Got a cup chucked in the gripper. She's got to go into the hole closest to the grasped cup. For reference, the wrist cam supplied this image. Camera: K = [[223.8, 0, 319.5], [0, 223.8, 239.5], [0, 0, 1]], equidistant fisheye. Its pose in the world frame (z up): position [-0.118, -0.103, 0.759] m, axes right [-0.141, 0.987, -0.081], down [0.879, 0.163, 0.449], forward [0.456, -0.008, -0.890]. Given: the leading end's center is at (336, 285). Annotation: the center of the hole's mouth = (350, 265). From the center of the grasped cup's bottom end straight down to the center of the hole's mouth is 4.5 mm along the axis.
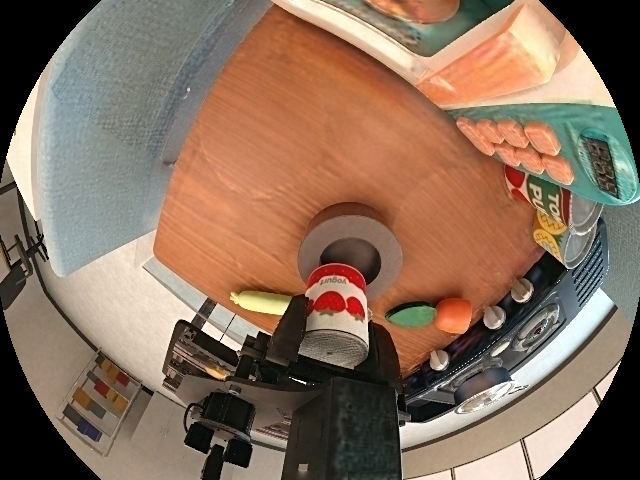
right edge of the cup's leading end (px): (365, 285)
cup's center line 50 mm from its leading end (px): (331, 339)
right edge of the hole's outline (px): (381, 264)
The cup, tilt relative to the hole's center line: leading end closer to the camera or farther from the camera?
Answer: closer
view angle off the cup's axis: 42.9 degrees
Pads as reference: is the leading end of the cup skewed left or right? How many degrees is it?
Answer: right, 0.3 degrees
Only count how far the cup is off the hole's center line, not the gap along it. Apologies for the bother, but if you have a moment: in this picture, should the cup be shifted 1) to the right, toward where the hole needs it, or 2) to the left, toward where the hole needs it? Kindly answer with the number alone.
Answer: 1
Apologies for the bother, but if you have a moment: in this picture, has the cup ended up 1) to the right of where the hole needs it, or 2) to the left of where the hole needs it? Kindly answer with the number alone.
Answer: 2
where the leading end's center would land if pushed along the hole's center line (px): (336, 281)
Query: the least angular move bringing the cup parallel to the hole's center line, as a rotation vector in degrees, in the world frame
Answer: [-1, -5, 0]
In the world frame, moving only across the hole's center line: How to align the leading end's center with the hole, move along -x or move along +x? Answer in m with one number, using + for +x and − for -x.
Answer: -0.0169
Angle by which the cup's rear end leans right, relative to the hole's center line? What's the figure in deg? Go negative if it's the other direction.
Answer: -2.4
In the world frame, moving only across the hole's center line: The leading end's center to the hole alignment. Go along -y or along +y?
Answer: +y
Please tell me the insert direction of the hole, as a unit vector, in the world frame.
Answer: [0.00, 0.00, -1.00]
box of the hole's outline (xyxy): [319, 237, 381, 289]
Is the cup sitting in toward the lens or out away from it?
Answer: out
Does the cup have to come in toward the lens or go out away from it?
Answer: in
